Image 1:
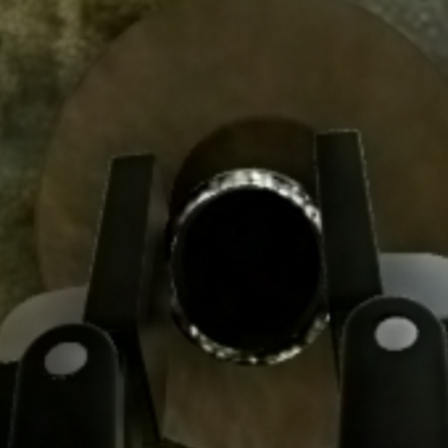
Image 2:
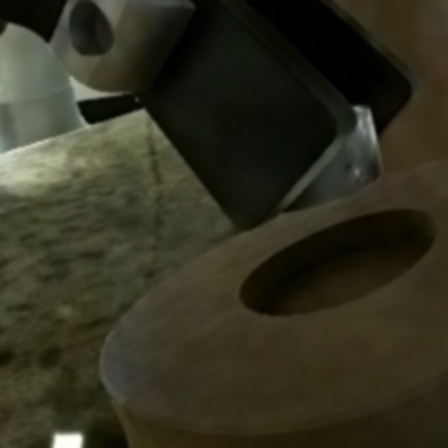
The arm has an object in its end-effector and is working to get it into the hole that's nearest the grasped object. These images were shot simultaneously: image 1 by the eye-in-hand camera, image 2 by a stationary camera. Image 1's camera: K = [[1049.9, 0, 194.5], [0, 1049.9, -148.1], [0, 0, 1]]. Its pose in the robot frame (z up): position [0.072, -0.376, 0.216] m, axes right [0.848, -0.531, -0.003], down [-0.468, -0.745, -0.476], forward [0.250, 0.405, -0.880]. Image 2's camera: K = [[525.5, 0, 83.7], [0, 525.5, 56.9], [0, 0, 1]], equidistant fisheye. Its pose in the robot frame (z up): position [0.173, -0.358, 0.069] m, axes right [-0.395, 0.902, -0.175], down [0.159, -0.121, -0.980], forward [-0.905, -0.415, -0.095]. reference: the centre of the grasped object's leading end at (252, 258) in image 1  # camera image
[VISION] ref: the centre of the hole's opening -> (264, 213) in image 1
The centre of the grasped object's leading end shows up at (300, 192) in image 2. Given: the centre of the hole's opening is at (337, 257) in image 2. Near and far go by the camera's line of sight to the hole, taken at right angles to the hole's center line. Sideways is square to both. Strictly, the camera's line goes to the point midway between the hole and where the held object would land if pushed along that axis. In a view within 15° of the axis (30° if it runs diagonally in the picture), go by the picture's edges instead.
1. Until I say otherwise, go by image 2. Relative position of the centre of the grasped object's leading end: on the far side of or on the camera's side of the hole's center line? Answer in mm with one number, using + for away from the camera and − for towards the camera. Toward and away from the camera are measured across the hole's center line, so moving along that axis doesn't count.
6
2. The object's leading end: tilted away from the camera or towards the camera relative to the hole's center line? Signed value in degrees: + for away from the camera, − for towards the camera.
-4
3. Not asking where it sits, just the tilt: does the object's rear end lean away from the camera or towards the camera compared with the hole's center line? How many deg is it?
Away, 4°
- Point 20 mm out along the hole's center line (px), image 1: (276, 234)
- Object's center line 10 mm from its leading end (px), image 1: (248, 266)
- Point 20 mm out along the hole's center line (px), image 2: (296, 141)
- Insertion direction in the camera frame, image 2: [0.37, 0.92, -0.16]
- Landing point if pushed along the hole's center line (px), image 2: (321, 250)
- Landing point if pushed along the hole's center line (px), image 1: (247, 245)
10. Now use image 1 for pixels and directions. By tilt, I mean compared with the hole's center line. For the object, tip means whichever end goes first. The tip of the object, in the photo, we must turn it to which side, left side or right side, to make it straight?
left
